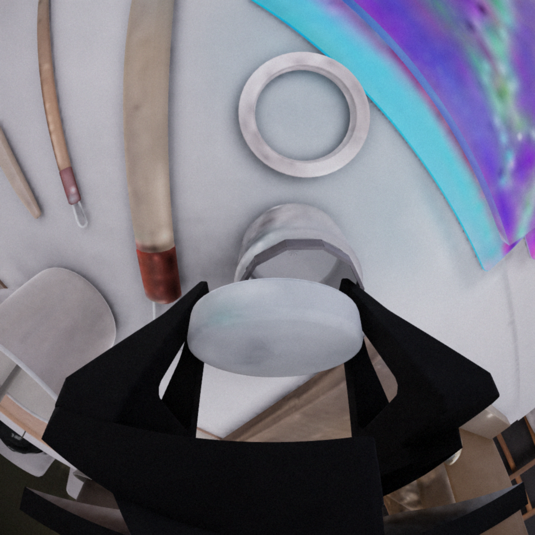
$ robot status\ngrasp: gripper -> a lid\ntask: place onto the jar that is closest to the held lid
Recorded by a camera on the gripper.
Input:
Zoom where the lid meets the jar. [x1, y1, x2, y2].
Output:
[120, 170, 390, 440]
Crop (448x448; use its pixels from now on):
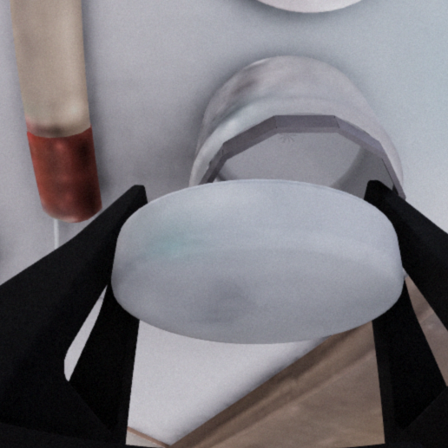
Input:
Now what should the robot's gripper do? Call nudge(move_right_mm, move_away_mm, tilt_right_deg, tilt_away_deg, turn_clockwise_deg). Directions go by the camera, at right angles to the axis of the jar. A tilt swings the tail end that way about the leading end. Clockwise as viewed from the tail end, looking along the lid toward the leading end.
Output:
nudge(11.2, 3.3, 3, -22, 0)
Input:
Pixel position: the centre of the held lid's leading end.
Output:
(257, 262)
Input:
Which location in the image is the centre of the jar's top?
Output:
(301, 222)
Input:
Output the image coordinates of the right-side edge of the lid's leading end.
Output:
(395, 252)
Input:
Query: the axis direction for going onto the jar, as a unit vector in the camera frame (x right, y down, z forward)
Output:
[0.01, -0.49, 0.87]
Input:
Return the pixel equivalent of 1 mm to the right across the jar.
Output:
4.0
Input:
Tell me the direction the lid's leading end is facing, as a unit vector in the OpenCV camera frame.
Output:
[0.01, -0.78, 0.63]
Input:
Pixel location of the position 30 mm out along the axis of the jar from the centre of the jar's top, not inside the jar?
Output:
(316, 312)
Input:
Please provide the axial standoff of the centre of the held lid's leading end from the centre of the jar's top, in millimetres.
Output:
16.8
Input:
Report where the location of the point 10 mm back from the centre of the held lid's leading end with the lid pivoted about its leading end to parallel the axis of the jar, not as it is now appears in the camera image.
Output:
(258, 295)
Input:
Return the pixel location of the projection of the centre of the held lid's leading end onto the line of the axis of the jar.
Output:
(309, 268)
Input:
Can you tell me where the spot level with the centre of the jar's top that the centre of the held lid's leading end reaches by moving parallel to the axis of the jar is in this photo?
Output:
(256, 216)
